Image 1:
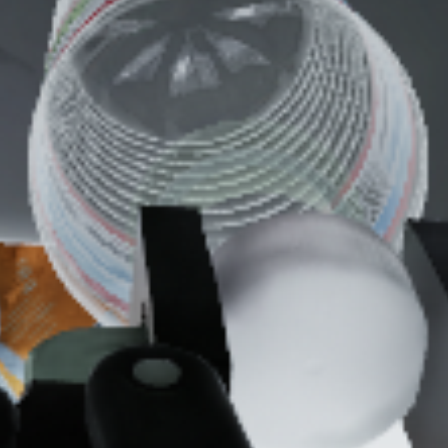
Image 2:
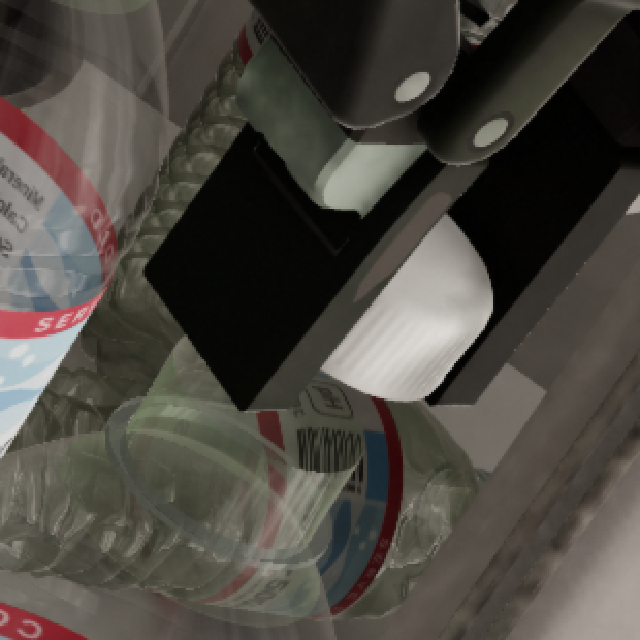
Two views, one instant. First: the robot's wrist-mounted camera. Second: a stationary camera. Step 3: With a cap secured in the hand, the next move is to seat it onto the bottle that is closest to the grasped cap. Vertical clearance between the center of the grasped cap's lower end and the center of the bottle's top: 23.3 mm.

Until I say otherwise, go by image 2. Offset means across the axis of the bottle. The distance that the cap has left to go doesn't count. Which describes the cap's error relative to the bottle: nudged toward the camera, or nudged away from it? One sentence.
It's nudged away from the camera.
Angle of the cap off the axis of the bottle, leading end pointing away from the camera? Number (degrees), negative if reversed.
1.5
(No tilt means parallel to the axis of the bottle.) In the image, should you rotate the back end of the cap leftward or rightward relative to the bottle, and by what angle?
Leftward, 6.8°
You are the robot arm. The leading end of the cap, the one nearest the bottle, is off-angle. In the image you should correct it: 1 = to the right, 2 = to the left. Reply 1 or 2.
1
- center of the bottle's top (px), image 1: (251, 253)
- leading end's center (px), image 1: (300, 317)
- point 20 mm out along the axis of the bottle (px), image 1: (265, 312)
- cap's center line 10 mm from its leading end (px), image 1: (313, 362)
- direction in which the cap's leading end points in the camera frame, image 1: [0.00, -0.47, 0.88]
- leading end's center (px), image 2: (339, 309)
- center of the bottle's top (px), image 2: (222, 476)
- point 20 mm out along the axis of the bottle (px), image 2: (308, 339)
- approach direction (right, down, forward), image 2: [-0.46, 0.74, 0.50]
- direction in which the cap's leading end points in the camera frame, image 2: [-0.55, 0.66, 0.52]
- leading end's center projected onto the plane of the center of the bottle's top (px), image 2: (239, 468)
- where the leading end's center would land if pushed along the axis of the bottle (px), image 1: (279, 248)
